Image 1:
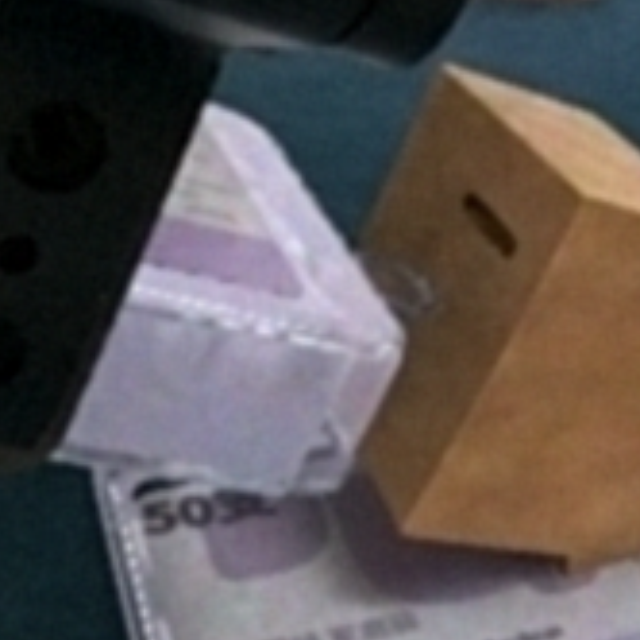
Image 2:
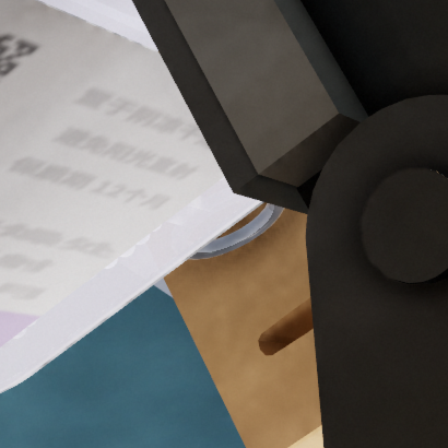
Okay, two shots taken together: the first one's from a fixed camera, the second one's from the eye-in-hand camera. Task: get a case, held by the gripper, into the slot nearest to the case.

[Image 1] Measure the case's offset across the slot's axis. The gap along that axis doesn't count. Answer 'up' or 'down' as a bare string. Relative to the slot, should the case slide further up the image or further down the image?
up
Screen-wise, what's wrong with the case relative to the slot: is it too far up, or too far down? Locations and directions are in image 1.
It's too far down on the screen.
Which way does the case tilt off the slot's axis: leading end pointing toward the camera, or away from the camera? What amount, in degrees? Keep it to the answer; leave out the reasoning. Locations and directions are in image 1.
toward, 1°
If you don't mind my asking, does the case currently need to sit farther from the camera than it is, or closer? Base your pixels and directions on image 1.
closer
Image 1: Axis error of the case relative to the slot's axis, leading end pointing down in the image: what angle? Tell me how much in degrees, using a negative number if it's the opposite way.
-1
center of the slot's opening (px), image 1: [488, 224]
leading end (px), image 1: [437, 295]
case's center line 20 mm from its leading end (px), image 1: [287, 260]
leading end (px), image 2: [260, 229]
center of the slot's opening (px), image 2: [309, 314]
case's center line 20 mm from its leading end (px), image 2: [151, 199]
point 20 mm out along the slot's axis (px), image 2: [205, 298]
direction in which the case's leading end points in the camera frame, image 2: [0.51, 0.17, 0.84]
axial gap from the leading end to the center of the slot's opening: 1.8 mm
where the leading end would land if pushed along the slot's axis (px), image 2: [268, 231]
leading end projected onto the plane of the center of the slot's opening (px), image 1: [449, 298]
